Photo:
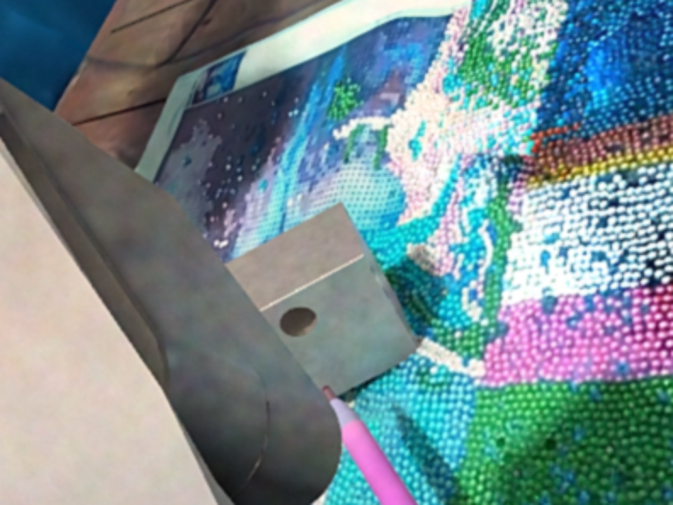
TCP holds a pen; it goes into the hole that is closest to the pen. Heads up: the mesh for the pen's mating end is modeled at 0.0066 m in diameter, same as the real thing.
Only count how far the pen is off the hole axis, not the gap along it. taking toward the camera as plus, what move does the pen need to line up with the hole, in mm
+8.1 mm
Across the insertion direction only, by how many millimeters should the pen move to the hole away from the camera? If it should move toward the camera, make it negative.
-8.1 mm
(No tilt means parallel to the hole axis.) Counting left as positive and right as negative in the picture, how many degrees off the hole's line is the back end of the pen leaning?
-11°
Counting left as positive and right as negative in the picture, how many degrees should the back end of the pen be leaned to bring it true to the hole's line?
11°
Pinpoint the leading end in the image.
(325, 388)
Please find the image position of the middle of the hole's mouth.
(298, 322)
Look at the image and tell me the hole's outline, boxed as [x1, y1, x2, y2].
[279, 307, 317, 336]
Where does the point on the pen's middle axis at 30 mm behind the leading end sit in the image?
(376, 467)
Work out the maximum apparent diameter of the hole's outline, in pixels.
38 px
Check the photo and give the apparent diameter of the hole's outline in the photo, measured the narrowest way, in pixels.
29 px
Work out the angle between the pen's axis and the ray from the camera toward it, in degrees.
48°
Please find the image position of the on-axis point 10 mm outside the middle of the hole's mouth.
(306, 346)
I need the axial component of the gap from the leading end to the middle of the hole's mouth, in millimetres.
18.7 mm
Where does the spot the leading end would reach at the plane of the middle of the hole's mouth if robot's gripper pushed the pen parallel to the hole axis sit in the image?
(310, 341)
